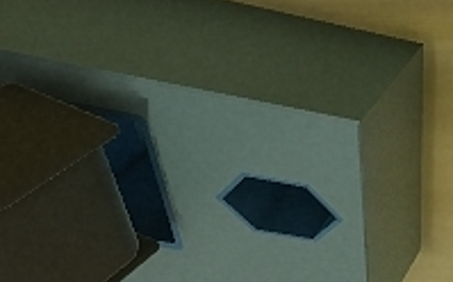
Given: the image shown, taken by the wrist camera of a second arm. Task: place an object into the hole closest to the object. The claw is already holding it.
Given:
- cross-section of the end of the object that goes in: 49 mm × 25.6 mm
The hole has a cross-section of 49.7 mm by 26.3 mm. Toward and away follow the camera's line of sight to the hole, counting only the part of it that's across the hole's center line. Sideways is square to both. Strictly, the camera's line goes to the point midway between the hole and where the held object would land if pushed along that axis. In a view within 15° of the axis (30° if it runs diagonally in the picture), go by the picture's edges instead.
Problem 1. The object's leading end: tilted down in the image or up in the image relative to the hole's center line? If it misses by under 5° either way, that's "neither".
down

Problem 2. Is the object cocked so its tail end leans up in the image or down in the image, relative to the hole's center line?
up

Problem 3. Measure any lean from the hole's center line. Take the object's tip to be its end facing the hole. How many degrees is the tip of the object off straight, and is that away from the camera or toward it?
7°, toward the camera

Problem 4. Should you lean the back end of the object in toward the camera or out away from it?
toward

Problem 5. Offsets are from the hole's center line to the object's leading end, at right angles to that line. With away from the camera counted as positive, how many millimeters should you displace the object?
10 mm

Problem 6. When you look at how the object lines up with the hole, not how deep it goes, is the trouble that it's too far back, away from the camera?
No

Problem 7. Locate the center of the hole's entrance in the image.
[97, 176]

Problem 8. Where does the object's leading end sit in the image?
[99, 165]

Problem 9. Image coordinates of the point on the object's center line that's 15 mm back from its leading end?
[13, 224]

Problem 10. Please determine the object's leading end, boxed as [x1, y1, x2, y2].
[19, 76, 167, 243]

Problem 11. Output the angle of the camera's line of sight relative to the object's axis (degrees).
73°

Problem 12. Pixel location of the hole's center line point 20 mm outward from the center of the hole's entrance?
[3, 259]

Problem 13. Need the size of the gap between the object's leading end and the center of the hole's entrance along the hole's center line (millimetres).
2 mm

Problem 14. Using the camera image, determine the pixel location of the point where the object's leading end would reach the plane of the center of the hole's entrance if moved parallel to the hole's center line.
[109, 157]

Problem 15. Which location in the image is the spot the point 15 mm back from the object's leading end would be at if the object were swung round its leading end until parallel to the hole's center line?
[28, 227]

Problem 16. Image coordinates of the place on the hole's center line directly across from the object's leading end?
[87, 185]
